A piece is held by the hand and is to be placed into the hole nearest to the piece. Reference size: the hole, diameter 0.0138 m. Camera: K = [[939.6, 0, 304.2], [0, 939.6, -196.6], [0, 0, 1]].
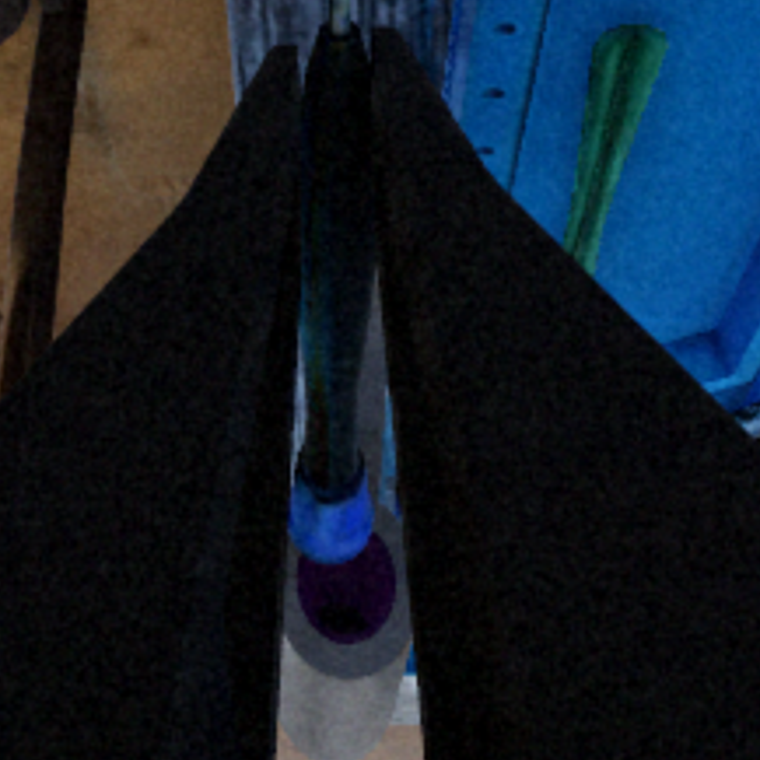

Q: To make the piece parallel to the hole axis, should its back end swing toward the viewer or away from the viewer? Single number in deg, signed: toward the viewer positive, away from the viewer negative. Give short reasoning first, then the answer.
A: Leading end at (329, 520)
50 mm back along its center line: (334, 261)
If it were straight, that would be at (342, 359)
The difference has a component of 101.7 px away from the viewer
At about 8.29 px/mm, that's 101.7 / 8.29 = 12.3 mm
Its back end leans asin(12.3 / 50) = 14° that way, so its leading end points toward the viewer
=> 14
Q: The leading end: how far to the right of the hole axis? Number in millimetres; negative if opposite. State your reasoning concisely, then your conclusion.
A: Leading end at (329, 520), hole at (346, 578)
Gap along the axis ≈ 23.9 mm
Pushed straight in, it lands at (324, 575)
Its miss has a component of 21.5 px to the left
Scale that way ≈ 6.26 px/mm
Offset = 21.5 / 6.26 = 3.4 mm
=> -3.4
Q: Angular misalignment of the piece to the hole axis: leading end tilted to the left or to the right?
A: right
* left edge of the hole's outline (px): (303, 570)
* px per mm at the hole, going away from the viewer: 7.7
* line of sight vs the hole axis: 15°
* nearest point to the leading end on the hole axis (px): (352, 523)
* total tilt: 14°
